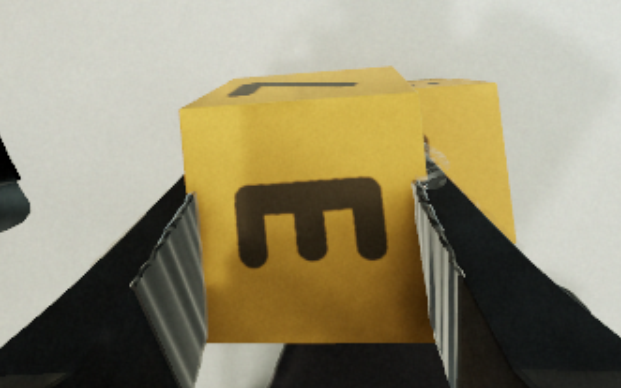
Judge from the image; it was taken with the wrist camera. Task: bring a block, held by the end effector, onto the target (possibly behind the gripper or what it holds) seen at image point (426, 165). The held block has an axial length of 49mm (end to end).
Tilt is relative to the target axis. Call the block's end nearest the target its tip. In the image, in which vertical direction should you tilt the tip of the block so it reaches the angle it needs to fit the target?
Down

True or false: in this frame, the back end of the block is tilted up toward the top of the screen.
False

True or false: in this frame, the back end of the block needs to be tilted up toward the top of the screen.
True

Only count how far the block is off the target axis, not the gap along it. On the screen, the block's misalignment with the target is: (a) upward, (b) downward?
(a) upward

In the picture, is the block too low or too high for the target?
It's too high in the picture.

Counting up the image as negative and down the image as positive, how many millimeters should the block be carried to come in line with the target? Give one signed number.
+5.3 mm

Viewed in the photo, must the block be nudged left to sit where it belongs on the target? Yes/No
No
